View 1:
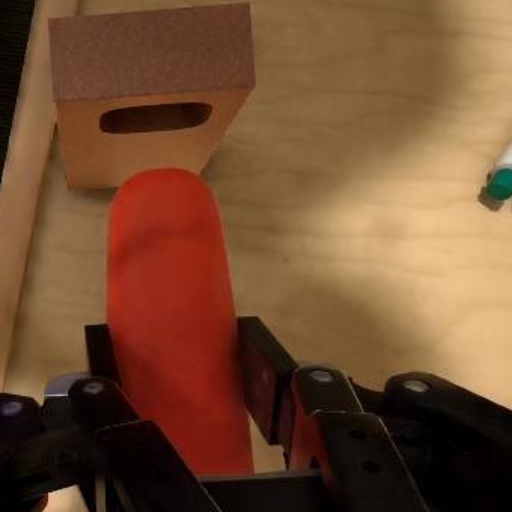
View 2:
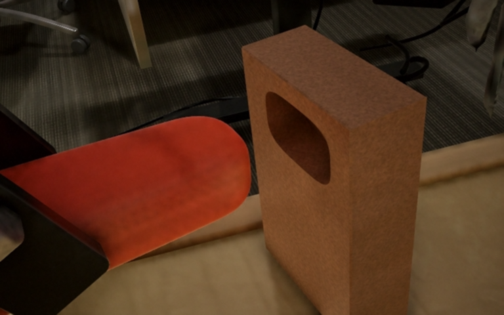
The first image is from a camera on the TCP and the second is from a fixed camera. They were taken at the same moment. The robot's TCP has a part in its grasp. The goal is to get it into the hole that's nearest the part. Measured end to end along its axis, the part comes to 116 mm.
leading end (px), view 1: [158, 173]
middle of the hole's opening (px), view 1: [154, 119]
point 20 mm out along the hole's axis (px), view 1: [158, 181]
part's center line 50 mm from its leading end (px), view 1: [170, 331]
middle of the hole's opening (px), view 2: [296, 136]
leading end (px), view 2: [241, 151]
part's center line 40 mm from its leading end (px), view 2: [106, 199]
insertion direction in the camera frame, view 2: [0.87, -0.36, 0.34]
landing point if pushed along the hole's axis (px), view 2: [295, 128]
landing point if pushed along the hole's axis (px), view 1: [154, 115]
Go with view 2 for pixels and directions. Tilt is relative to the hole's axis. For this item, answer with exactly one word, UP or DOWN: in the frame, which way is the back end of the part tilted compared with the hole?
UP
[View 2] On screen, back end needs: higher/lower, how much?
Lower, 2.4°
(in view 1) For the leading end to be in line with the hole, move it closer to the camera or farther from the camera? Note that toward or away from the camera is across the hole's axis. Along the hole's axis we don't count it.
farther
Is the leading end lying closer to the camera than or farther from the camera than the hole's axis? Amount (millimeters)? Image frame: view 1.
closer, 2.7 mm
